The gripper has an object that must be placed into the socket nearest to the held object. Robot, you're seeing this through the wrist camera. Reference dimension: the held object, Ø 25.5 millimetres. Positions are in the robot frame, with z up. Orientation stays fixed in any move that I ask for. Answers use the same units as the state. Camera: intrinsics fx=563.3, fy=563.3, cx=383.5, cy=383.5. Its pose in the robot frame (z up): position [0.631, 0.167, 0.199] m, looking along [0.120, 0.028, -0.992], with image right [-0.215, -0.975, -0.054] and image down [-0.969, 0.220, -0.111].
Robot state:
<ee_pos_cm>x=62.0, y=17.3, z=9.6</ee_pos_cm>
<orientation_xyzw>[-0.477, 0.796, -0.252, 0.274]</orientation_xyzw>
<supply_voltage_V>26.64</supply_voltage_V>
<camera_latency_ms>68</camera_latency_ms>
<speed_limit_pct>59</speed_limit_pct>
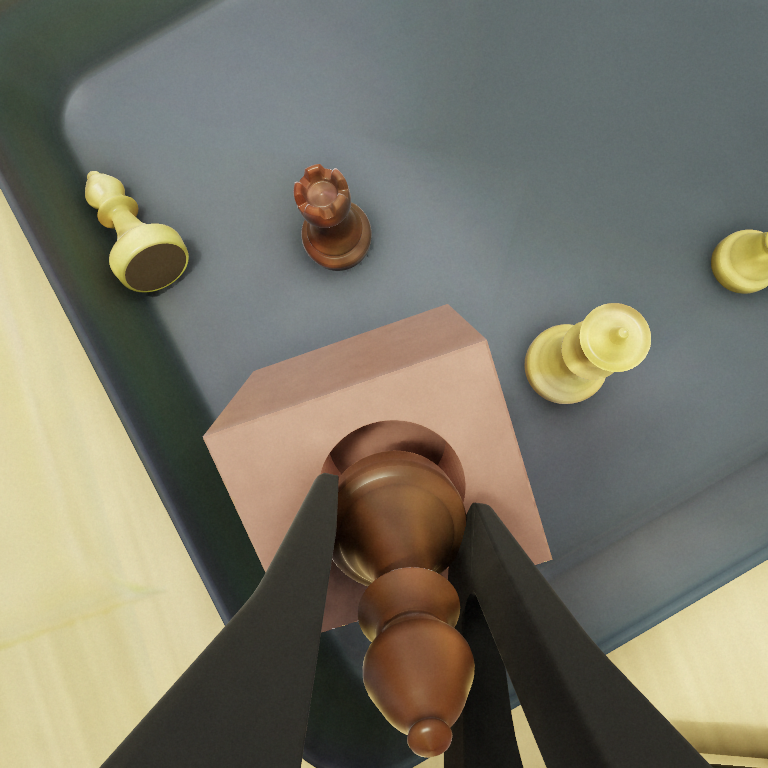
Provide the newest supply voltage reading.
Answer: 26.64 V
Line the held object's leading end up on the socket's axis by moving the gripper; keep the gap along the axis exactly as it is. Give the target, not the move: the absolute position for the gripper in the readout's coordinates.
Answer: x=62.2, y=17.2, z=9.7
